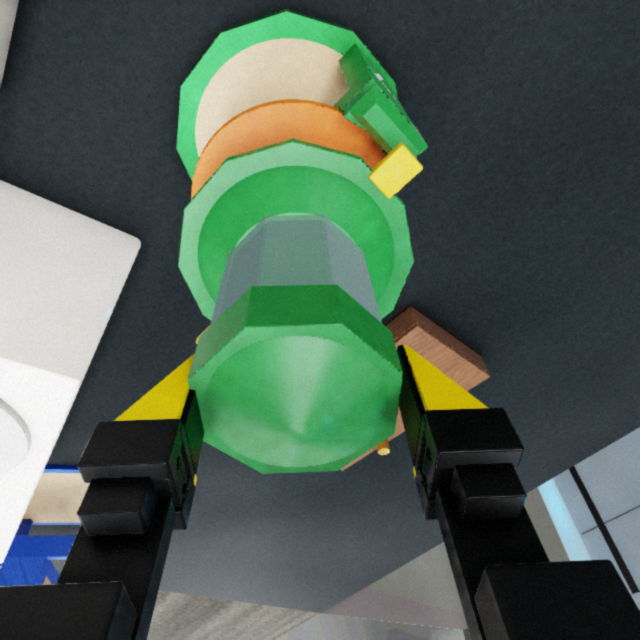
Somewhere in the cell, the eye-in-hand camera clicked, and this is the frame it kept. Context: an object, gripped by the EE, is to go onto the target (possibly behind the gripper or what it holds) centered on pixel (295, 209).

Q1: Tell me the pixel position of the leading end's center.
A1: (297, 258)

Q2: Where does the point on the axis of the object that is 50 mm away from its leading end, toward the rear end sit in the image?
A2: (297, 319)

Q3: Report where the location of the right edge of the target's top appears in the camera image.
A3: (395, 204)

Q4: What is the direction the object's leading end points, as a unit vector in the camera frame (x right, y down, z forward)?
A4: [-0.04, -0.57, 0.82]

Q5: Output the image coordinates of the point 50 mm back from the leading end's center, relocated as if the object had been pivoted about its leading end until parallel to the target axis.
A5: (300, 331)

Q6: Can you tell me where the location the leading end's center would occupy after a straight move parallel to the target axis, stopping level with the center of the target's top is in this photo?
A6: (294, 211)

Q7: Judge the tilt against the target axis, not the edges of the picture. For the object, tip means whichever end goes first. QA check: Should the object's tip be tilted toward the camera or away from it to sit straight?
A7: The tip should be tilted 7° toward the camera.

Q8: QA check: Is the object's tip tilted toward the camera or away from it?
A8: The tip is tilted 7° away from the camera.

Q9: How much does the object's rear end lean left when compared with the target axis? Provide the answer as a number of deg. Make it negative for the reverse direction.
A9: +1

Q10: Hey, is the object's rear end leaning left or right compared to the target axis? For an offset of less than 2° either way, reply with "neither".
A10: neither

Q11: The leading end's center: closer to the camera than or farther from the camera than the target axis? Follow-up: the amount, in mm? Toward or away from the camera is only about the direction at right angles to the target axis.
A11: Farther, 1.3 mm

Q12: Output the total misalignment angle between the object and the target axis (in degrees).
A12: 7°
